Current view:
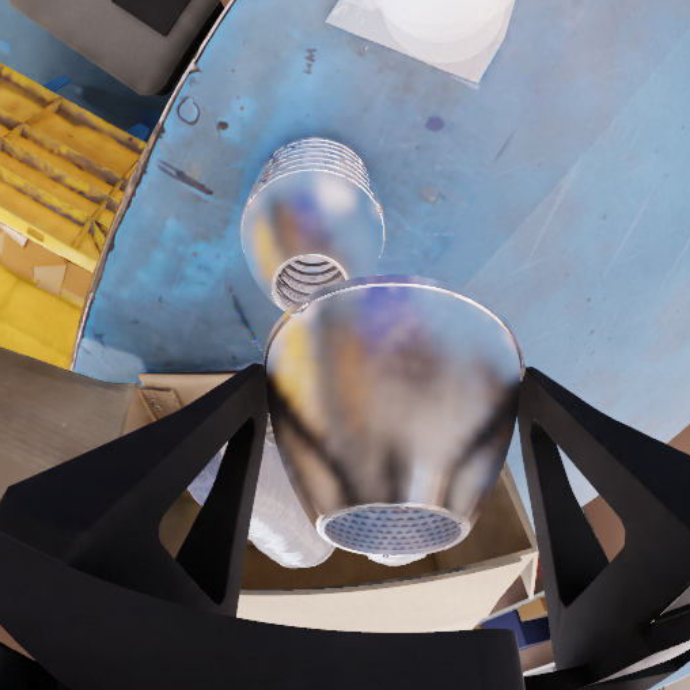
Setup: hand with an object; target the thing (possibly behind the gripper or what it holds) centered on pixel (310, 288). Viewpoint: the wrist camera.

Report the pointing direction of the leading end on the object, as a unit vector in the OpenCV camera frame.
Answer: [-0.02, -0.54, 0.84]

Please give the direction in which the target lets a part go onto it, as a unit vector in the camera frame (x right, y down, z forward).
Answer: [-0.18, -0.51, 0.84]

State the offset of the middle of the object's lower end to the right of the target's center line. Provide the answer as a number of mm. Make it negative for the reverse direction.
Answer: 24

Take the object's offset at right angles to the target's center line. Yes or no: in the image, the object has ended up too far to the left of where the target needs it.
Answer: No

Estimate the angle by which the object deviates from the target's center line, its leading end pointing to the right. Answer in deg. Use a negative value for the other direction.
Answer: 9

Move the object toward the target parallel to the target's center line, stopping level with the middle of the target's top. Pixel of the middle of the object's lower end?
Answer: (370, 263)

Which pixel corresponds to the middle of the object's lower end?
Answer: (393, 380)

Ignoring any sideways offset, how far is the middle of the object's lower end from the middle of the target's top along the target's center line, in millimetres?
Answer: 62 mm

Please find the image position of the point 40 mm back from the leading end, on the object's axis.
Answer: (392, 515)

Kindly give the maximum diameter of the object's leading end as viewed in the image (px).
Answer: 258 px

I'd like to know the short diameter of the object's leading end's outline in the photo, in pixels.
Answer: 176 px

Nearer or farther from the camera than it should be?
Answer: nearer

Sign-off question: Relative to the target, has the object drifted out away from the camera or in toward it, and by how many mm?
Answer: In toward the camera, 10 mm

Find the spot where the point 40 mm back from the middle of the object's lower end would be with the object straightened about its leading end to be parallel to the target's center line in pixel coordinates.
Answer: (421, 511)

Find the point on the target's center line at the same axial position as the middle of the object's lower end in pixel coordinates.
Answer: (310, 411)

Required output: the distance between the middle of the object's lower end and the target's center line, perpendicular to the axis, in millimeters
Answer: 26 mm
